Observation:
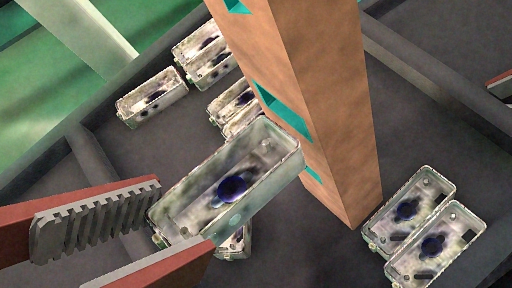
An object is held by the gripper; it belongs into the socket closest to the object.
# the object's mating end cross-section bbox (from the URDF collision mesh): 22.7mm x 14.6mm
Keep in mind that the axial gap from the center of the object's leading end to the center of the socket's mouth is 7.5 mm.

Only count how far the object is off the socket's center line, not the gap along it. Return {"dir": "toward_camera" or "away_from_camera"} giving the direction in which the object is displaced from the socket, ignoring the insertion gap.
{"dir": "toward_camera"}
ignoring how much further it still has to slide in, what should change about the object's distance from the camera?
make it farther
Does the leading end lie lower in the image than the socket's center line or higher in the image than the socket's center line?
lower
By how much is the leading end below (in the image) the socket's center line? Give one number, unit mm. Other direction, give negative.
8
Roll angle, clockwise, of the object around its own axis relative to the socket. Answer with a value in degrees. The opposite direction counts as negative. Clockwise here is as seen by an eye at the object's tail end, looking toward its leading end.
-5
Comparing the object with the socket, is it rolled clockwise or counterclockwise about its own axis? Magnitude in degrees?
counterclockwise, 5°
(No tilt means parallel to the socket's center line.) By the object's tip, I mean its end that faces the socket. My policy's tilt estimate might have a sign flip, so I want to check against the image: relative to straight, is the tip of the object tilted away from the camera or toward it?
The tip is tilted away from the camera.
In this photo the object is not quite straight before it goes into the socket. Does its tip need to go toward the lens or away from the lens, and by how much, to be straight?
Toward the lens, 7°
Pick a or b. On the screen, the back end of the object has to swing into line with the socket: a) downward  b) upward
a
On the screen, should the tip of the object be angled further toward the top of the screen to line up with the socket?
Yes
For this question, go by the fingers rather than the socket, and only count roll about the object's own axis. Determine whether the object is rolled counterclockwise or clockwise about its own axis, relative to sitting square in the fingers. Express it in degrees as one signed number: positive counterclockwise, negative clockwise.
9
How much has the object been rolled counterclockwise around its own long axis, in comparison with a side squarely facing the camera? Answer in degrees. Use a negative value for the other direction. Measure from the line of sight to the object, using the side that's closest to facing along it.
35
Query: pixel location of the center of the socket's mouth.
[282, 111]
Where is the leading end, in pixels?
[287, 136]
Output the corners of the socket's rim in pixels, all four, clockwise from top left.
[254, 82], [300, 118], [309, 140], [266, 105]
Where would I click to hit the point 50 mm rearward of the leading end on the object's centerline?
[182, 227]
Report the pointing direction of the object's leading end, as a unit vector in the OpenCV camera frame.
[0.74, -0.63, 0.24]
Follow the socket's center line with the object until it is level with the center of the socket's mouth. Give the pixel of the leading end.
[301, 122]
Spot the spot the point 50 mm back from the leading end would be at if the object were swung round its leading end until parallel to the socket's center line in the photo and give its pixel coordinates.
[189, 233]
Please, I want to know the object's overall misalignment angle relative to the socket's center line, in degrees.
8°
